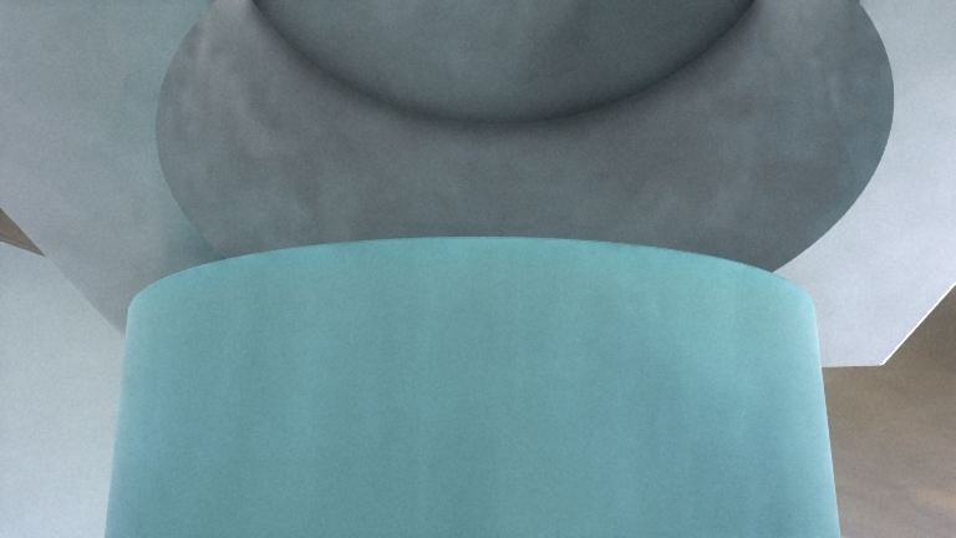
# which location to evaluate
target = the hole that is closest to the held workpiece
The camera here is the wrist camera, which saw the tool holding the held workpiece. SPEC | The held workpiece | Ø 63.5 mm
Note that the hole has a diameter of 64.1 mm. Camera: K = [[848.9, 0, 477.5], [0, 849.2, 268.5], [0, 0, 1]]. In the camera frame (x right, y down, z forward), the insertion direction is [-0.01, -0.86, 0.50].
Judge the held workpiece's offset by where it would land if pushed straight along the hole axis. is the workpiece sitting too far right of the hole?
no

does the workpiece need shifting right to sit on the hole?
yes

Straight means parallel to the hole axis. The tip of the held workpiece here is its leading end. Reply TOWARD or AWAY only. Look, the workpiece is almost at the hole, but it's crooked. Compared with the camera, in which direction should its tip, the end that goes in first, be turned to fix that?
AWAY

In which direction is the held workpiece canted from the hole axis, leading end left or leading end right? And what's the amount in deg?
Right, 1°

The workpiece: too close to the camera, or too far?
Too far

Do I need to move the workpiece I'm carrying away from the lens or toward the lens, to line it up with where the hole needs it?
I need to move it toward the lens.
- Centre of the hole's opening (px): (520, 193)
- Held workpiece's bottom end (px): (472, 331)
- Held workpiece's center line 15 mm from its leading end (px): (473, 487)
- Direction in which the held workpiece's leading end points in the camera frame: [-0.01, -0.96, 0.26]
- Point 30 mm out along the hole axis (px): (535, 521)
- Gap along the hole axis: 8.6 mm
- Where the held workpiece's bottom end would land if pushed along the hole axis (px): (471, 257)
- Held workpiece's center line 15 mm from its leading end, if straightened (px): (474, 480)
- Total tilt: 15°
